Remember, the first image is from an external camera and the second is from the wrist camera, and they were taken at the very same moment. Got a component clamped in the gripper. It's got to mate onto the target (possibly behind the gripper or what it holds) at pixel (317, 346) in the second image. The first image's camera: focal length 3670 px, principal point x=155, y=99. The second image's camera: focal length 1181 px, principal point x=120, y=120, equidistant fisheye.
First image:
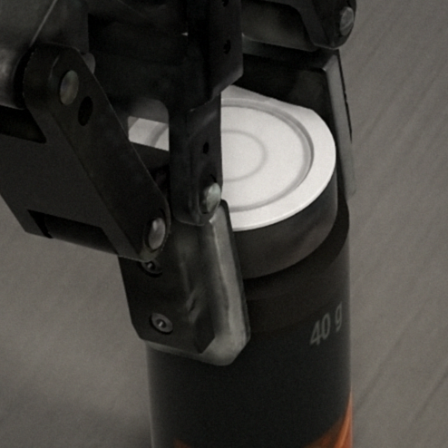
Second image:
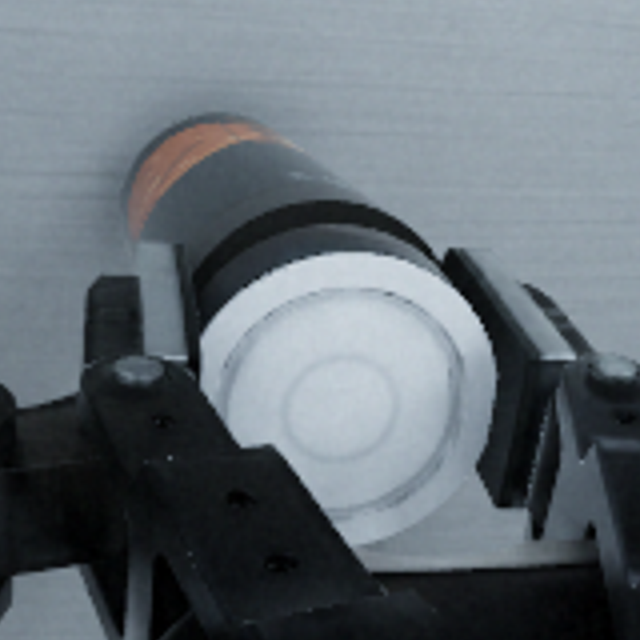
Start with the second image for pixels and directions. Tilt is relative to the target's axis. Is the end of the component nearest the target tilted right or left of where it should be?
right
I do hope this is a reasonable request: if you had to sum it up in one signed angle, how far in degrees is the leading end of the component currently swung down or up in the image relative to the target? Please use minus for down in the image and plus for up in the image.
+2°
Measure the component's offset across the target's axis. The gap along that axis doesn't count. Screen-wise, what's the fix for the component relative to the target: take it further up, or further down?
Take it further up on the screen.
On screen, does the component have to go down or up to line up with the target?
Up
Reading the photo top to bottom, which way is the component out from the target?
Toward the bottom
